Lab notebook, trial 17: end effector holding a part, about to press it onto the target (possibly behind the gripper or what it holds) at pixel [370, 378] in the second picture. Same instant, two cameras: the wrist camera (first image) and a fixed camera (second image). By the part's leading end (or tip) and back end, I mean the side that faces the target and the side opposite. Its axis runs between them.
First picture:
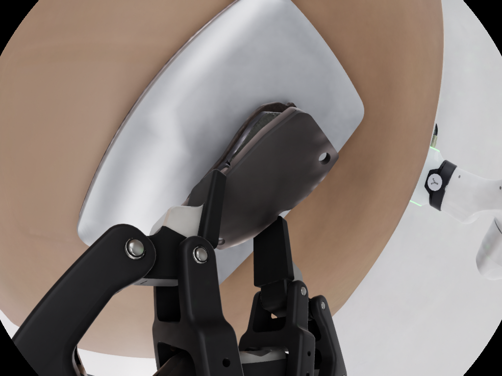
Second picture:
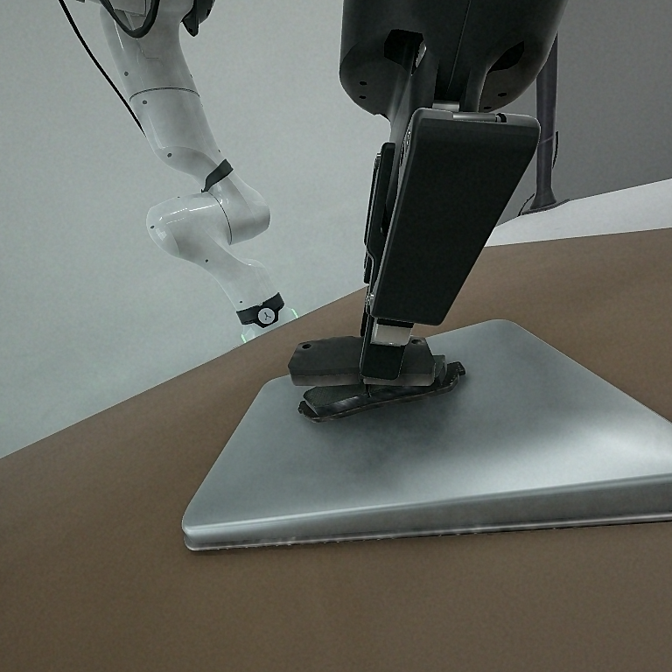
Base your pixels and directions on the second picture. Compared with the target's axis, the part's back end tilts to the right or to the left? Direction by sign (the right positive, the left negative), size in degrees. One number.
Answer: 13
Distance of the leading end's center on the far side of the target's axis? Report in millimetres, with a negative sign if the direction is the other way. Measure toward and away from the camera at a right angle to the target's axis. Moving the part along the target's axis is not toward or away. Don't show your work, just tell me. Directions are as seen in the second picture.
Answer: -8.2
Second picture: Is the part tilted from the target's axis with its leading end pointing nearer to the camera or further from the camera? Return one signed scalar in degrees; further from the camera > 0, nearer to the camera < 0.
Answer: 6
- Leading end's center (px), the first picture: (244, 174)
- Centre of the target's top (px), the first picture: (244, 180)
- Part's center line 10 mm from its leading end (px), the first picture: (246, 184)
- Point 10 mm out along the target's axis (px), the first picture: (250, 187)
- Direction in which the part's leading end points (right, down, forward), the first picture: [-0.15, -0.55, 0.82]
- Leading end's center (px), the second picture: (359, 373)
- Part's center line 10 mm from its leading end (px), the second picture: (358, 360)
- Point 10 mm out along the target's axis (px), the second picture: (365, 366)
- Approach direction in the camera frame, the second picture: [0.35, 0.86, 0.36]
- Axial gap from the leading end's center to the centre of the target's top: 11.5 mm
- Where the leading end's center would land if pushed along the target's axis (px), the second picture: (364, 387)
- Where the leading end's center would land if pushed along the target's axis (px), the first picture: (237, 167)
